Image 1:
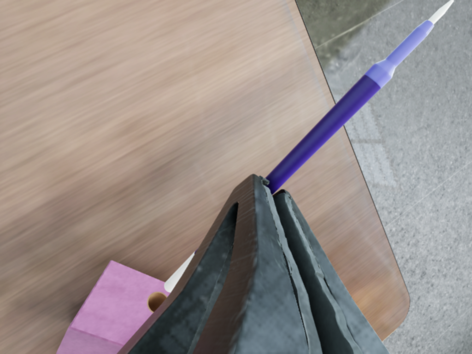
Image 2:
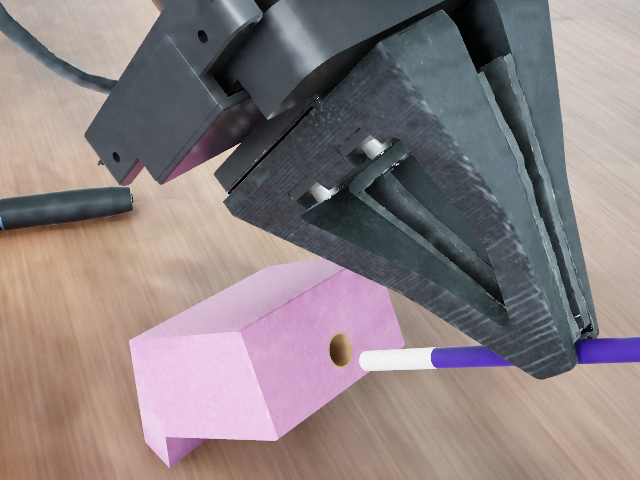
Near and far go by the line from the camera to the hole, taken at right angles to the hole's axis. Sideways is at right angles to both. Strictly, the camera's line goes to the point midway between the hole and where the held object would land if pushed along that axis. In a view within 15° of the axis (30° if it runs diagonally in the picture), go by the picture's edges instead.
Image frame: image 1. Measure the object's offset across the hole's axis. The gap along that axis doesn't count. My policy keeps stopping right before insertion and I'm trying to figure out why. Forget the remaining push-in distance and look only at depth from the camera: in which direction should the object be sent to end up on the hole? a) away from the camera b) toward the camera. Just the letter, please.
b
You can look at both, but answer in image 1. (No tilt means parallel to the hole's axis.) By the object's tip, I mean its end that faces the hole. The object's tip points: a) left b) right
a
